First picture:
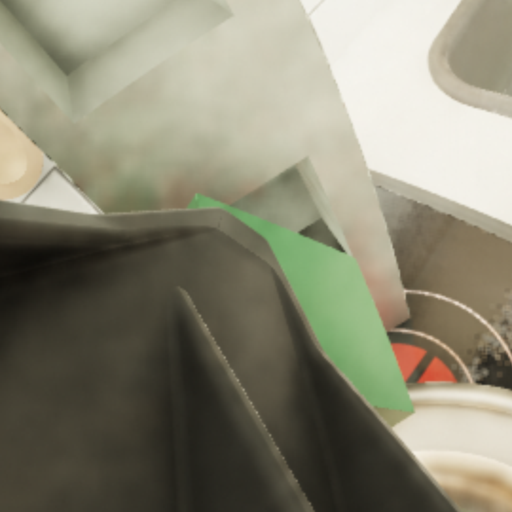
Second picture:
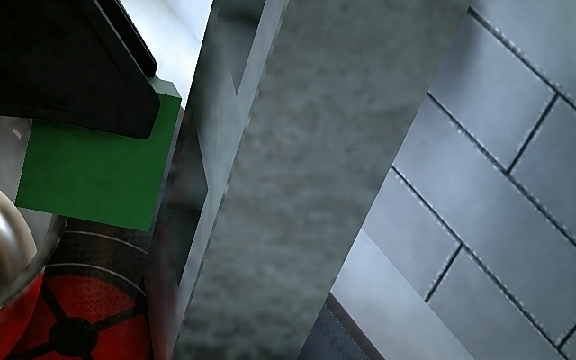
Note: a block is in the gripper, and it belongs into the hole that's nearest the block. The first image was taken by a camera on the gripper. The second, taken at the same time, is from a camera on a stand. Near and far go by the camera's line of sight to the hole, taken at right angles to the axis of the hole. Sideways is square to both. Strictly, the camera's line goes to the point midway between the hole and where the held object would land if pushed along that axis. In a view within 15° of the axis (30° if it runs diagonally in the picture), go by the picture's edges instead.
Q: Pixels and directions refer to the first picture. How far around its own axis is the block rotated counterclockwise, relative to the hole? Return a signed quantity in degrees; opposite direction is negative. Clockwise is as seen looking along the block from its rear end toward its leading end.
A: 31.4

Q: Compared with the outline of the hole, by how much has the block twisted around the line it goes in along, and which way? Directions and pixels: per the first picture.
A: Anticlockwise, 31.4°.

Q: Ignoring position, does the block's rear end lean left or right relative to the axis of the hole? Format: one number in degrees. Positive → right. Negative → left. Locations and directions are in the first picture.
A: -9.7

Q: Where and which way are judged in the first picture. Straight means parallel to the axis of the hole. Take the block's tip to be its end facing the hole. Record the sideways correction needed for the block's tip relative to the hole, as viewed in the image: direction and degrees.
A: Left, 9.7°

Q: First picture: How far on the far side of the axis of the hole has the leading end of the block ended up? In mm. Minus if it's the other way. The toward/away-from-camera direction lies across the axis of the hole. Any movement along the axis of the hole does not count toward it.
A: -10.5

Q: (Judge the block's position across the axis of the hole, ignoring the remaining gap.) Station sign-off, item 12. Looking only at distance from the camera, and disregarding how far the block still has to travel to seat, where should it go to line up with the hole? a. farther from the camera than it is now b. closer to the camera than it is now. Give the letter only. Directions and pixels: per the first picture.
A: a

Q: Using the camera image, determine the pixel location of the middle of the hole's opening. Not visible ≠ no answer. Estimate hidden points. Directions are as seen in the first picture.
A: [280, 255]

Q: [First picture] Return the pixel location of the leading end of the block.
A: [246, 272]

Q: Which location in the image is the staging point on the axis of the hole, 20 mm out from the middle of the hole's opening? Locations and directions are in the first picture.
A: [316, 320]

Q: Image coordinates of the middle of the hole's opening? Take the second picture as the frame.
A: [185, 200]

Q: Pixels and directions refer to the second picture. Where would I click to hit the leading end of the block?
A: [161, 154]

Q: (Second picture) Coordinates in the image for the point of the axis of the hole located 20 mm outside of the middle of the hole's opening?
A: [117, 198]

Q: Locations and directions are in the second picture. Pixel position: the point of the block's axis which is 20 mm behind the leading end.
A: [91, 139]

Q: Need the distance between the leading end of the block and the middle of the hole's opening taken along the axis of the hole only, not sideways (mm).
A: 8.3 mm

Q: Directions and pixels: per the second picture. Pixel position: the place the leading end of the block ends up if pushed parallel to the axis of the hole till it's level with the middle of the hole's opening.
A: [189, 156]

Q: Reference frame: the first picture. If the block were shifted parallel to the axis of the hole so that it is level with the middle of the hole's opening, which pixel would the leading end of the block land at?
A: [233, 246]
